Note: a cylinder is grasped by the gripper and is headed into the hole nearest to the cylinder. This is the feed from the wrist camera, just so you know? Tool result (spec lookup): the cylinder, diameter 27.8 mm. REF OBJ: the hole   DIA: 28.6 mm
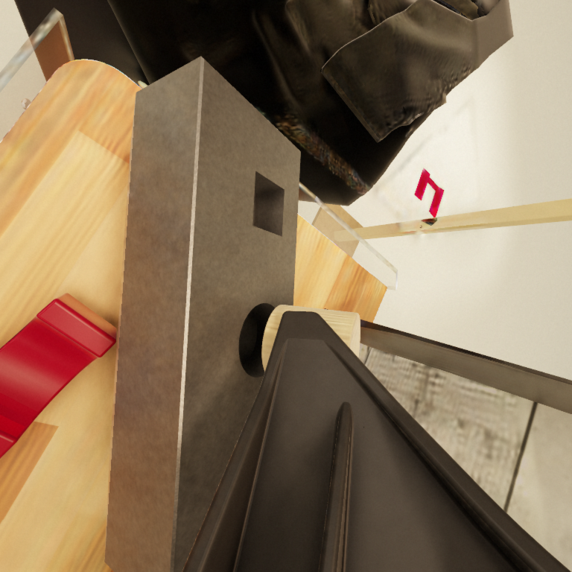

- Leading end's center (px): (277, 340)
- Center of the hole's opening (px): (262, 339)
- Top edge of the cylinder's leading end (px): (282, 304)
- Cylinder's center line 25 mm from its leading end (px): (341, 350)
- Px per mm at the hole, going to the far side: 1.5
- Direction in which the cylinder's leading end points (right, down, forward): [-0.93, -0.08, 0.36]
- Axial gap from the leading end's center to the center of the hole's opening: 0.0054 m
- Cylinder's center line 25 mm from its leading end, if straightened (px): (338, 349)
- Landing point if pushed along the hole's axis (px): (265, 338)

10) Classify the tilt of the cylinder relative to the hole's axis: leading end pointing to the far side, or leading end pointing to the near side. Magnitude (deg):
Near side, 10°

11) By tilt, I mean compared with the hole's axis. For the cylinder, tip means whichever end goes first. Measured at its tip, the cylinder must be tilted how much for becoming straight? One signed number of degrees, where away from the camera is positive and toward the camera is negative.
+10°

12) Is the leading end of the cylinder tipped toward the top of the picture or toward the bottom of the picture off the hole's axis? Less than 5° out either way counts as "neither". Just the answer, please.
neither

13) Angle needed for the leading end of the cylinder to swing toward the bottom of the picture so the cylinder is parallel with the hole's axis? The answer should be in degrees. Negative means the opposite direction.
+1

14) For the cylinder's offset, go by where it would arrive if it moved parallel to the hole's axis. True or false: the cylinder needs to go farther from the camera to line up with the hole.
False
